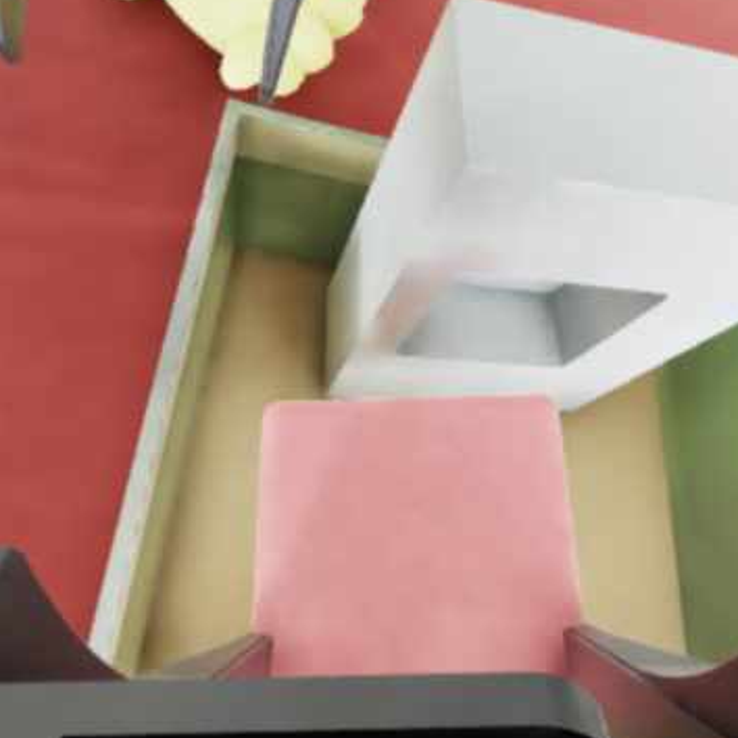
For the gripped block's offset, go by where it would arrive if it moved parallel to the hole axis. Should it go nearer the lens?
No
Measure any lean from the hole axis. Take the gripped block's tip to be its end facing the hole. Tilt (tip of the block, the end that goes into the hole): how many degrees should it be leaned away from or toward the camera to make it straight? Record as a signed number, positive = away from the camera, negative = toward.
3.2°
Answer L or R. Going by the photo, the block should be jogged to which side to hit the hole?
R
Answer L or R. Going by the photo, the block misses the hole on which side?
L
